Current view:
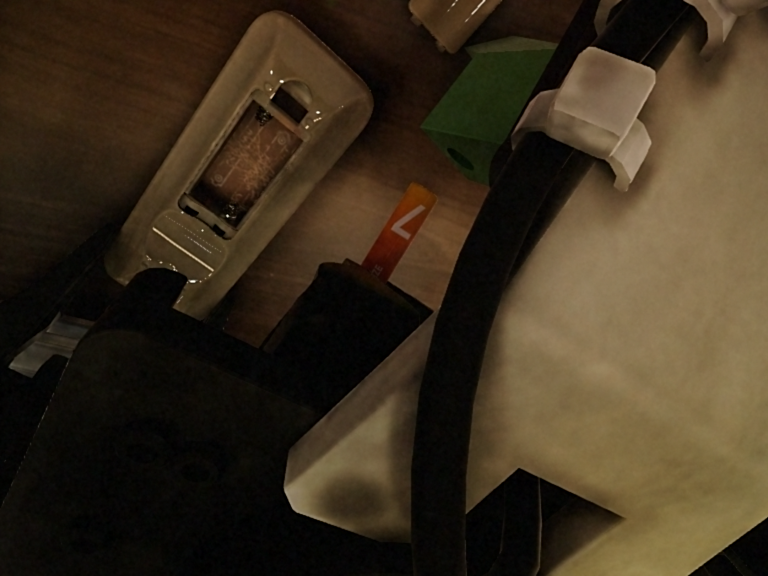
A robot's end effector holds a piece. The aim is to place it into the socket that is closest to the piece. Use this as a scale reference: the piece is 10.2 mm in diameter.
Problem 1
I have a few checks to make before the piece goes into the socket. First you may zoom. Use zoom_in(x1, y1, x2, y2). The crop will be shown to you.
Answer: zoom_in(310, 90, 500, 280)
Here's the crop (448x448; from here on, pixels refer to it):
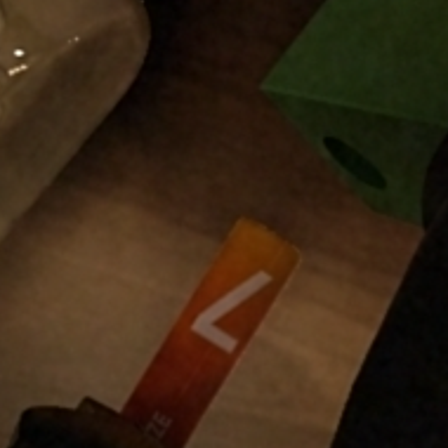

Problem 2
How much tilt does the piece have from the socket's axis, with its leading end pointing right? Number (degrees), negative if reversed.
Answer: -6

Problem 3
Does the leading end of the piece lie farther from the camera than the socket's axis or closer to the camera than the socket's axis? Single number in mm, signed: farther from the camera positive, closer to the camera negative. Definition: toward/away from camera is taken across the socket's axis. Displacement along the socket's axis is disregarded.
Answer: -1.7

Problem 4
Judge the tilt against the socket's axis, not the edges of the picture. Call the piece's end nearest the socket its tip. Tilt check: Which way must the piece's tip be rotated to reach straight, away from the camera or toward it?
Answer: The tip must be rotated 4° away from the camera.

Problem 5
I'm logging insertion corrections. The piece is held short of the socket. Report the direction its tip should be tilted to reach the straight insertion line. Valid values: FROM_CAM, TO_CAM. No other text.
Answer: FROM_CAM
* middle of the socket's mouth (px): [354, 163]
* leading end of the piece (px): [272, 236]
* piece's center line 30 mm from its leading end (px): [156, 423]
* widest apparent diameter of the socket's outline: 80 px
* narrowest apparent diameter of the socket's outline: 21 px
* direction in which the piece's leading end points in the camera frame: [0.53, -0.84, -0.12]
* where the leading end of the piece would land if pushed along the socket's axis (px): [341, 148]
